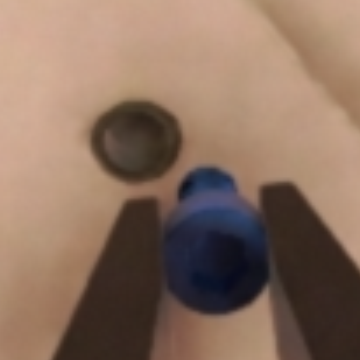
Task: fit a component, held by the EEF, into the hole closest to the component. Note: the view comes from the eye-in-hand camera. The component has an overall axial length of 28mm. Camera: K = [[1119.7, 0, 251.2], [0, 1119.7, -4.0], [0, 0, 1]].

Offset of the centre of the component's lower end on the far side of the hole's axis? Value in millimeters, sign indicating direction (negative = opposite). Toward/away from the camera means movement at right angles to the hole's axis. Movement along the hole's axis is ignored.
+6.9
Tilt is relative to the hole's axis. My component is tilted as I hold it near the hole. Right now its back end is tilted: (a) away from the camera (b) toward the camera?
b
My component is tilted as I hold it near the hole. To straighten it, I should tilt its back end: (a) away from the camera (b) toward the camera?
a
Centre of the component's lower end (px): (207, 194)
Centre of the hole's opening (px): (136, 142)
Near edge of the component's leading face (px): (206, 164)
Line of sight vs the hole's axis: 20.7°
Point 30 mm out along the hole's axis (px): (133, 236)
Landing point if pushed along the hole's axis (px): (206, 184)
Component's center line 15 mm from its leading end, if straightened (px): (213, 242)
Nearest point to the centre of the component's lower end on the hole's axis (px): (136, 151)
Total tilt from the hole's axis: 7.7°
